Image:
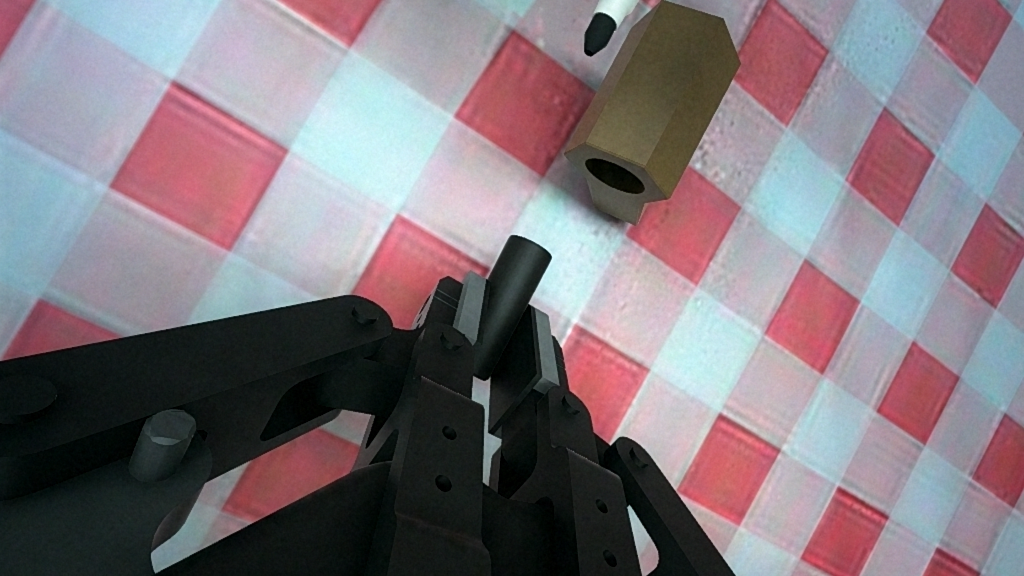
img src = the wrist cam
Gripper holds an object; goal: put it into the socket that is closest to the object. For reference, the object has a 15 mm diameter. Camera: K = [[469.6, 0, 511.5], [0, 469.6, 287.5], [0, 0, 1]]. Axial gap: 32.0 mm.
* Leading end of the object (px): [530, 247]
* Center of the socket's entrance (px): [614, 176]
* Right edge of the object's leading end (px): [552, 258]
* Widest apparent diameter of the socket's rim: 66 px
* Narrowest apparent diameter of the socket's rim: 23 px
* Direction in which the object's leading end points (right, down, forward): [0.45, -0.88, 0.16]
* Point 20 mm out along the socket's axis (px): [584, 232]
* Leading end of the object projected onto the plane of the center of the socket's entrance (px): [579, 157]
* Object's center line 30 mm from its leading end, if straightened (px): [484, 332]
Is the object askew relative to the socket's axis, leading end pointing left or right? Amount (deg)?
Left, 1°
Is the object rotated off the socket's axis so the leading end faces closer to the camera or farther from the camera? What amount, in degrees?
Farther, 7°
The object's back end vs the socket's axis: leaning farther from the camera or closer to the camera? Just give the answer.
Closer
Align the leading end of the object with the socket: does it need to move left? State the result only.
No
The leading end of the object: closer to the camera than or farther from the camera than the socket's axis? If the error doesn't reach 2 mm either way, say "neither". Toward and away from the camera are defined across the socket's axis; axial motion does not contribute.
neither
